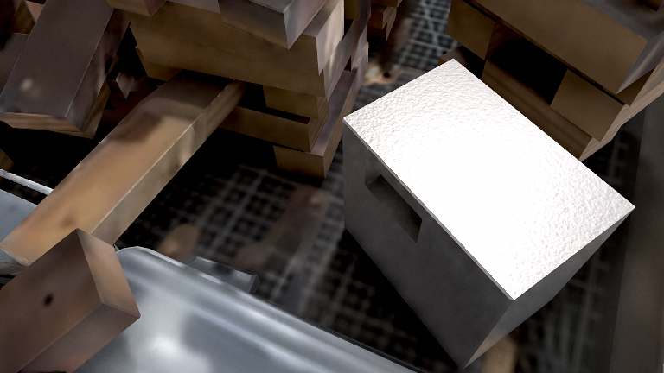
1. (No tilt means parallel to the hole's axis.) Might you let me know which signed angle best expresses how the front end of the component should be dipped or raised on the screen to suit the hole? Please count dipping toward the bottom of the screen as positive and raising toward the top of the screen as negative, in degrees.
+8°
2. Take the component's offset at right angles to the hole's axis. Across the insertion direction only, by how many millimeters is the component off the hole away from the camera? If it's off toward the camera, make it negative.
-6.3 mm
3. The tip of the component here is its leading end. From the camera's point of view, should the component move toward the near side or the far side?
Toward the far side.
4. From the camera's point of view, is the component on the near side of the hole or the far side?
The near side.
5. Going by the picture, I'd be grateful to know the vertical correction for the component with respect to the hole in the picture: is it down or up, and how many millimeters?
Down, 20.2 mm
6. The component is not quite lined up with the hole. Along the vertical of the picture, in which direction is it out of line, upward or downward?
Upward
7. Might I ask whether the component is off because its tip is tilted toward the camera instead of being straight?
Yes
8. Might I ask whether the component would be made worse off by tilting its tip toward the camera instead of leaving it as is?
Yes
